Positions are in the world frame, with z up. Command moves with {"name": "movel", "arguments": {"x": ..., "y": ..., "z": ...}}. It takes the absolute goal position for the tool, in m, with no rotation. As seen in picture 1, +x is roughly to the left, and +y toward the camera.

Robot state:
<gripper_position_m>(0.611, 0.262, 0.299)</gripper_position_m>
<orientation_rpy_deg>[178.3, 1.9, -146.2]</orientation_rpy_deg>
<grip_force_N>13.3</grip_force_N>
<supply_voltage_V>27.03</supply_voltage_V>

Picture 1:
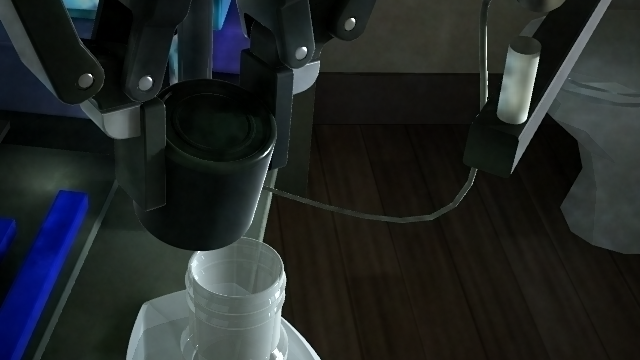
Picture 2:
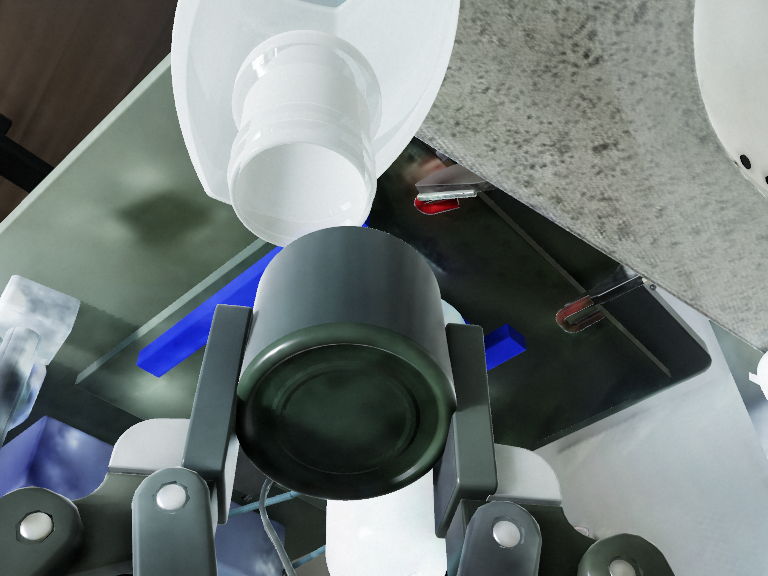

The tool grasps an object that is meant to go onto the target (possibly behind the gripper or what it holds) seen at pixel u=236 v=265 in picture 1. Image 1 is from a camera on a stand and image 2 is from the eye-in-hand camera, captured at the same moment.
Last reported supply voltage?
27.03 V
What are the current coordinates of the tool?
(0.611, 0.262, 0.299)
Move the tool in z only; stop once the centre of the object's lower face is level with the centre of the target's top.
{"name": "movel", "arguments": {"x": 0.611, "y": 0.262, "z": 0.272}}
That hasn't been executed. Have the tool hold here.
{"name": "movel", "arguments": {"x": 0.611, "y": 0.262, "z": 0.299}}
